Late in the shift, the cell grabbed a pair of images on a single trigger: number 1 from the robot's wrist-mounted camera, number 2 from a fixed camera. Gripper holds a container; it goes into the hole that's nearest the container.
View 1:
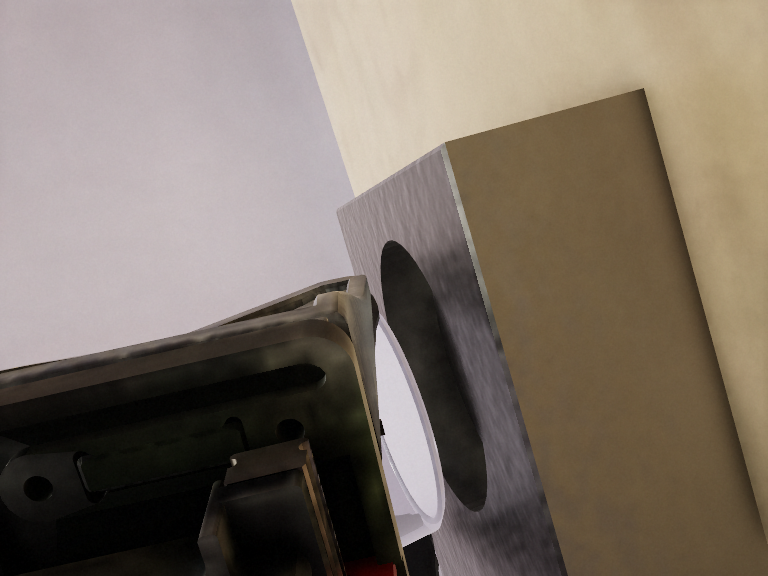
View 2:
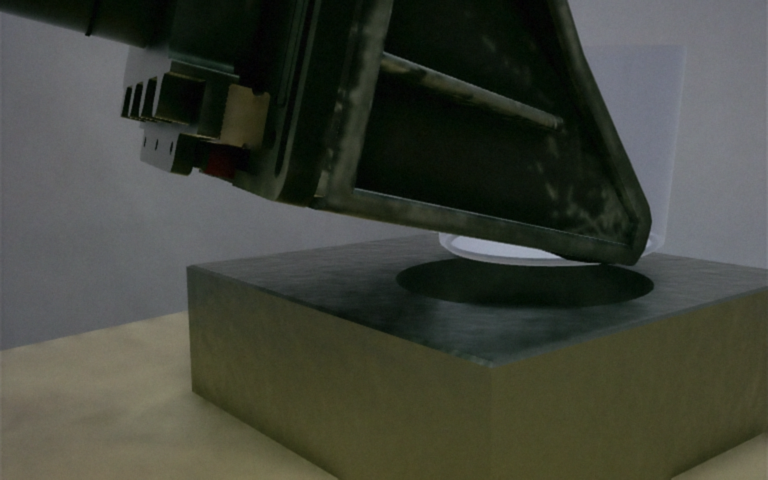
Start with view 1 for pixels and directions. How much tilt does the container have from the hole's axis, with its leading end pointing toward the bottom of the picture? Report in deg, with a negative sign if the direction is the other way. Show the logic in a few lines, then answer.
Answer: Leading end at (399, 411)
10 mm back along its center line: (357, 425)
If it were straight, that would be at (356, 425)
The difference has a component of 0.5 px toward the bottom of the picture
At about 4.61 px/mm, that's 0.5 / 4.61 = 0.1 mm
Its tail end leans asin(0.1 / 10) = 1° that way, so its leading end points toward the top of the picture
Final answer: -1
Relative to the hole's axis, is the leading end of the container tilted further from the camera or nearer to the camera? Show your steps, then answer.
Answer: Leading end at (399, 411)
10 mm back along its center line: (357, 425)
If it were straight, that would be at (356, 425)
The difference has a component of 0.2 px nearer to the camera
At about 0.55 px/mm, that's 0.2 / 0.55 = 0.4 mm
Its tail end leans asin(0.4 / 10) = 2° that way, so its leading end points further from the camera
Final answer: further
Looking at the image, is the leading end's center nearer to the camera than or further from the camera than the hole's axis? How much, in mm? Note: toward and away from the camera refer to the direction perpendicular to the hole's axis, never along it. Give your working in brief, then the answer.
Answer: View 1: leading end at (399, 411), hole at (428, 375)
View 2: leading end at (549, 245), hole at (521, 278)
Let g be the gap along the axis, d the offset away from view 1's camera, and s the offset downward in view 1
s ≈ 5.2 mm
In view 1 it looks 8.6 mm out along the axis: 0.98 g + 0.21 d = 8.6
In view 2 it looks 6.5 mm across the axis (right is positive): 0.52 d - 0.85 s = 6.5
Solving: g = 4.3 mm, d = 21.0 mm
Final answer: further, 21.0 mm
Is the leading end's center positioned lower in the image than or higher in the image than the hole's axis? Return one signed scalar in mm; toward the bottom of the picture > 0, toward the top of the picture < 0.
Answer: 5.2
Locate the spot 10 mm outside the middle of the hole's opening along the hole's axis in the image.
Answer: (381, 390)
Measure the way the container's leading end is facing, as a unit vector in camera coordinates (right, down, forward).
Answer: [0.93, -0.29, 0.23]
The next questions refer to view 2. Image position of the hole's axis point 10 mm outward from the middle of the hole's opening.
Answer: (522, 233)
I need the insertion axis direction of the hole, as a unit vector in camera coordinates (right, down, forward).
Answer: [0.01, 0.99, 0.16]
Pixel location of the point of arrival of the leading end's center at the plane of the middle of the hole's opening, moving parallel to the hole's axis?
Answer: (548, 262)
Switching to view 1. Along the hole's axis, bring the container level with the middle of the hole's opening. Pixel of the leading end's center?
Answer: (417, 405)
